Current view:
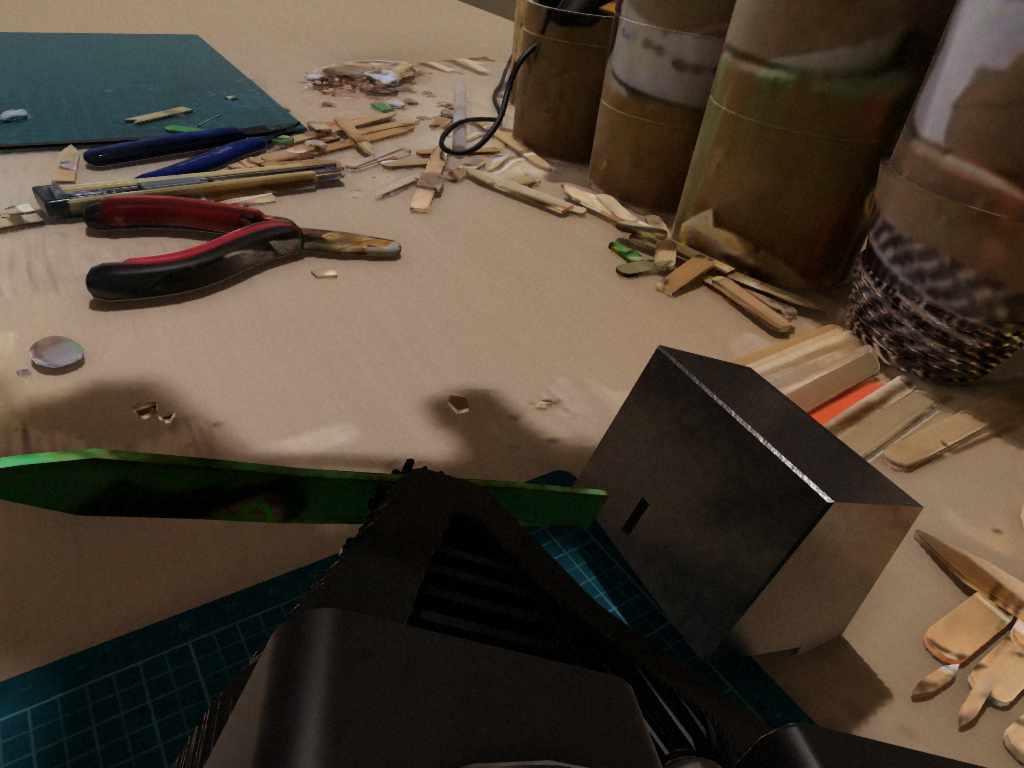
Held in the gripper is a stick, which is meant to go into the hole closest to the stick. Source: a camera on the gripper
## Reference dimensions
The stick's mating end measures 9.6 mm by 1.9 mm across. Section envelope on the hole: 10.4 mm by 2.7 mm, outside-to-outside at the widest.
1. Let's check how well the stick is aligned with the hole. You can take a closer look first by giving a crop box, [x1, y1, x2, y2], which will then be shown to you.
[440, 320, 770, 650]
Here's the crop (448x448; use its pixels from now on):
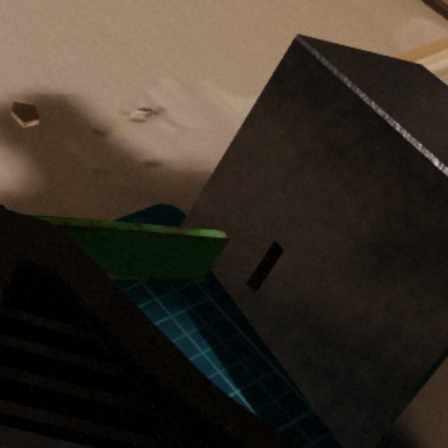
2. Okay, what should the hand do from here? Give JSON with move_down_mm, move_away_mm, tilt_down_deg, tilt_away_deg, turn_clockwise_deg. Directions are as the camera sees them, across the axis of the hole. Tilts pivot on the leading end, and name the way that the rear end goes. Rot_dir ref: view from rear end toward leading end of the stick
{"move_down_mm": 1.6, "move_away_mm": 4.3, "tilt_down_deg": 1, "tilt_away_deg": 5, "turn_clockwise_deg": 1}
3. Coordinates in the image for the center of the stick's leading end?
(214, 256)
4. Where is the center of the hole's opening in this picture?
(264, 267)
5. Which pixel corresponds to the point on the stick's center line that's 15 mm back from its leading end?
(148, 253)
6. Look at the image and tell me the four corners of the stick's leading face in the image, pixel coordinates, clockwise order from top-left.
(226, 230), (232, 238), (202, 282), (196, 274)
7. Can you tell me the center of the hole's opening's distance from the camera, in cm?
17.0 cm
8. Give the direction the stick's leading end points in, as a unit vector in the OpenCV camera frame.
[0.74, 0.15, 0.65]
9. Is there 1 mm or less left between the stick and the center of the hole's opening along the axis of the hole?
no
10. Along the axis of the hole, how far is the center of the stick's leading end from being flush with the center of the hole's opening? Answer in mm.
16.5 mm
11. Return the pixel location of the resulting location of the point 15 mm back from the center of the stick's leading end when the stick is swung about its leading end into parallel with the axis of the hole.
(143, 254)
